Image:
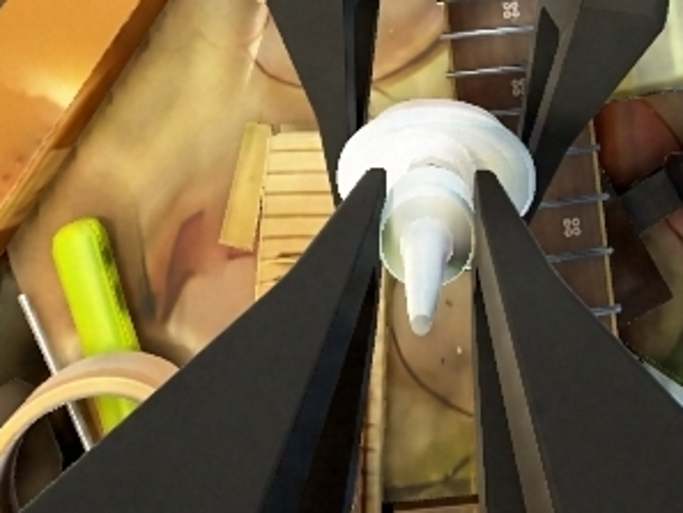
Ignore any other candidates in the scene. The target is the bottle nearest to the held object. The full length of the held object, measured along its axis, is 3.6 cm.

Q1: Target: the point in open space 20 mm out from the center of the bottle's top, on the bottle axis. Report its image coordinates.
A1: (429, 209)
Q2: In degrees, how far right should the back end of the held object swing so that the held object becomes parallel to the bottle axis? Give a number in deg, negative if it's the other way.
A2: 0
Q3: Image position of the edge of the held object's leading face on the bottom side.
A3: (428, 260)
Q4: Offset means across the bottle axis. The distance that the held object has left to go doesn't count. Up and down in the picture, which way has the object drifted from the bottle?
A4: Down
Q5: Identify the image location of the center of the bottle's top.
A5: (432, 187)
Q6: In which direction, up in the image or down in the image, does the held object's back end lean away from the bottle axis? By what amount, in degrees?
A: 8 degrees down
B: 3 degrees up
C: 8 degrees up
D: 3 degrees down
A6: A
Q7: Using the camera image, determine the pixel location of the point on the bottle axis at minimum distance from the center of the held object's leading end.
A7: (430, 200)
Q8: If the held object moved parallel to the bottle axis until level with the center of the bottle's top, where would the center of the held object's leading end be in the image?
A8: (431, 199)
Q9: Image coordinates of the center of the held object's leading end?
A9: (429, 213)
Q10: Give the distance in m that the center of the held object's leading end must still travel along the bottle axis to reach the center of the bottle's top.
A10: Unclear from nearly end-on: roughly 0.0050 to 0.0190 m. A look from the side would help.
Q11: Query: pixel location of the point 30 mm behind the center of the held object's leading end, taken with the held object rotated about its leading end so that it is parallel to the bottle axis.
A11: (421, 264)
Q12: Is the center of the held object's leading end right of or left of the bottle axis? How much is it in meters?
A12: Left, 0.0002 m
